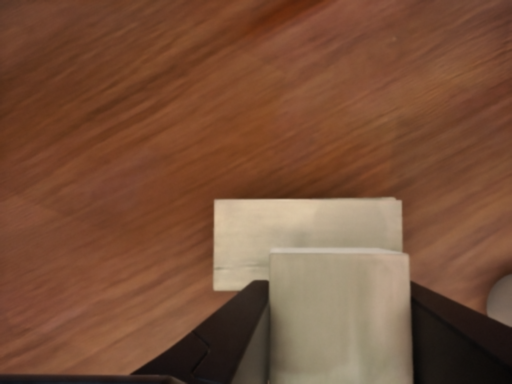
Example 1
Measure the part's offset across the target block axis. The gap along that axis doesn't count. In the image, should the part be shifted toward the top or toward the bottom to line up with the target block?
Toward the top

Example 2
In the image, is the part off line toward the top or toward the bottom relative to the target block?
Toward the bottom

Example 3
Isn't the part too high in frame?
No

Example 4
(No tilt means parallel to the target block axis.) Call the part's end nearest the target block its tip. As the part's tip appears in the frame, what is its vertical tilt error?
Tip tilted down

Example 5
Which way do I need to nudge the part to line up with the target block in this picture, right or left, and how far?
Left, 2 mm

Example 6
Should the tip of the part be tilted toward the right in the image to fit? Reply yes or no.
no

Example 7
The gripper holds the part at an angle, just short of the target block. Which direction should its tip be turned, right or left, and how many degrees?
Left, 2.9 degrees

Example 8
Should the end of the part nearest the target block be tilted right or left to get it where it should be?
left
